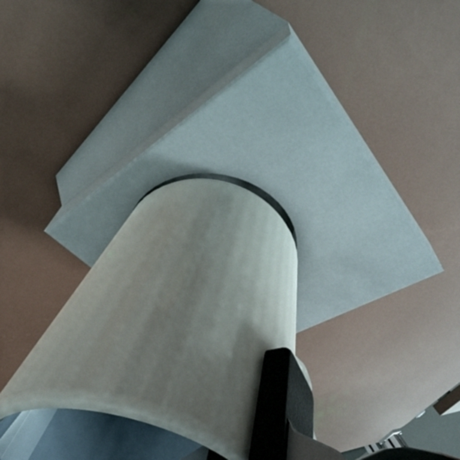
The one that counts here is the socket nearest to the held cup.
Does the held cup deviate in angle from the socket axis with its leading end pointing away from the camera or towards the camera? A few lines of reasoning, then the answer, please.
Leading end at (211, 252)
50 mm back along its center line: (182, 335)
If it were straight, that would be at (196, 341)
The difference has a component of 2.5 px towards the camera
At about 1.72 px/mm, that's 2.5 / 1.72 = 1.5 mm
Its back end leans asin(1.5 / 50) = 2° that way, so its leading end points away from the camera
Final answer: away
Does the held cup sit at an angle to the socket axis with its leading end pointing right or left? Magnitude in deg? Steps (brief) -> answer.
Leading end at (211, 252)
50 mm back along its center line: (182, 335)
If it were straight, that would be at (196, 341)
The difference has a component of 14.4 px left
At about 2.76 px/mm, that's 14.4 / 2.76 = 5.2 mm
Its back end leans asin(5.2 / 50) = 6° that way, so its leading end points right
Final answer: right, 6°
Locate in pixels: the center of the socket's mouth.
(211, 247)
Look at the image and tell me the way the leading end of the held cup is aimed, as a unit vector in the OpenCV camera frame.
[0.17, -0.56, 0.81]
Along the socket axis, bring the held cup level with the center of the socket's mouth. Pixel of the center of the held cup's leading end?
(212, 246)
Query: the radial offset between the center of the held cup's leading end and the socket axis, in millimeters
1.1 mm
